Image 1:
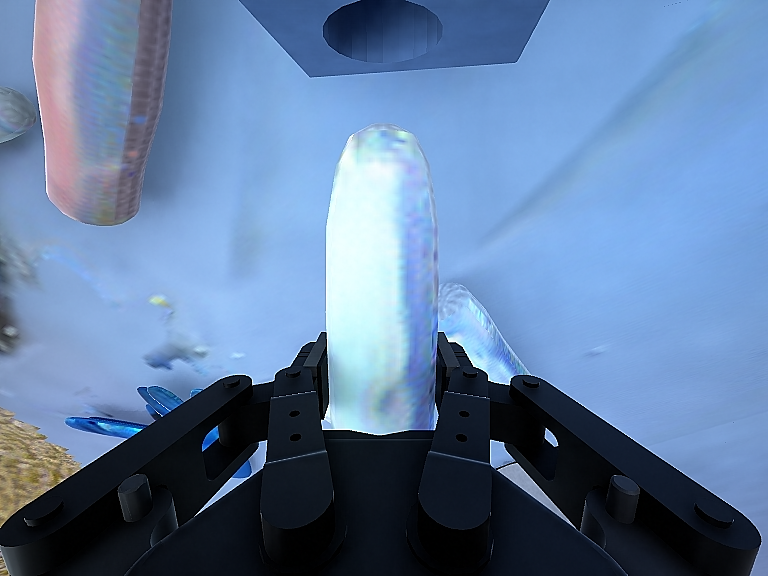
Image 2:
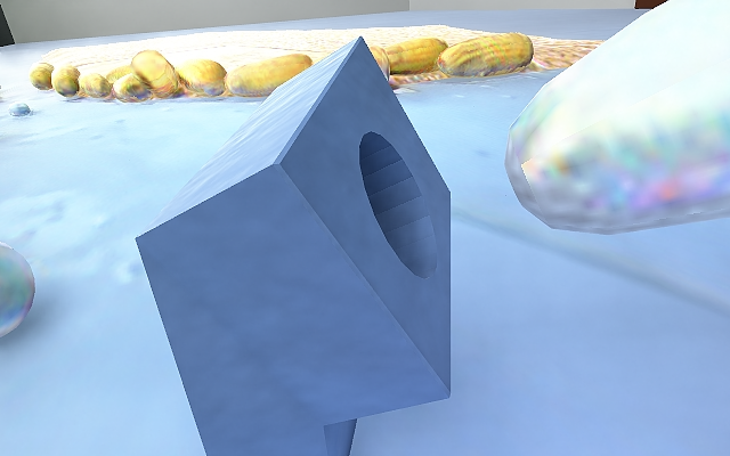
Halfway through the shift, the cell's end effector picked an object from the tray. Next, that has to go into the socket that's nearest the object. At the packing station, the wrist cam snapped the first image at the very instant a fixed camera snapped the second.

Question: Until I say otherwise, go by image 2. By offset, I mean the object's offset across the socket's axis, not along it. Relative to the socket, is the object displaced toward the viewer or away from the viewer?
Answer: Away from the viewer
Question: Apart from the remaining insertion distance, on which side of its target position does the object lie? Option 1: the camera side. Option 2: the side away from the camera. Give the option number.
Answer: 2
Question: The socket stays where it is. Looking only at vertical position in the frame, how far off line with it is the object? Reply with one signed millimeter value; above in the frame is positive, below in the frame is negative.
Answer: -6 mm
